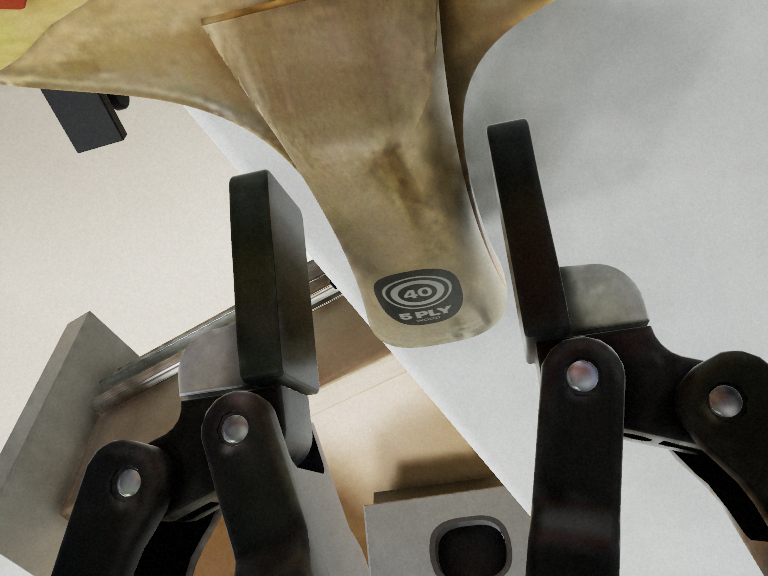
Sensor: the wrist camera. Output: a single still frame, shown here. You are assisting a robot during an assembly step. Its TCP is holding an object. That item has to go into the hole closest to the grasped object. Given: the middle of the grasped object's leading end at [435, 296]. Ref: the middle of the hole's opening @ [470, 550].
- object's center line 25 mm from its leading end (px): [420, 249]
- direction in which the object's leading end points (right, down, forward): [0.18, 0.39, 0.90]
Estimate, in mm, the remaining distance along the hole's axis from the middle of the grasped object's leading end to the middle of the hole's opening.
Hard to tell from nearly end-on: roughly 268 to 315 mm. A side view would settle it.
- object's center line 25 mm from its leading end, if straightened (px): [422, 247]
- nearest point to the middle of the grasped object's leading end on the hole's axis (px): [380, 400]
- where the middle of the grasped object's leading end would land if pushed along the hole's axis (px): [491, 503]
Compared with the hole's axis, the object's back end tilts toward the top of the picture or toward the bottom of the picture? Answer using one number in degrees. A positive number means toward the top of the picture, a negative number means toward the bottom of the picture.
-1.4
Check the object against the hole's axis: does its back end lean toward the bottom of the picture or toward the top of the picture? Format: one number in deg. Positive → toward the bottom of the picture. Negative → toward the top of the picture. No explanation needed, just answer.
1.4
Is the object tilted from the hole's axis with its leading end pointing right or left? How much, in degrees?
0.6° right
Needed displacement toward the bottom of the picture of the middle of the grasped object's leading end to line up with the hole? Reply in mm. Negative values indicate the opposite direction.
24.9
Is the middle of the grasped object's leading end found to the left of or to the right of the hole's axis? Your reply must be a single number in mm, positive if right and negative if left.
13.0
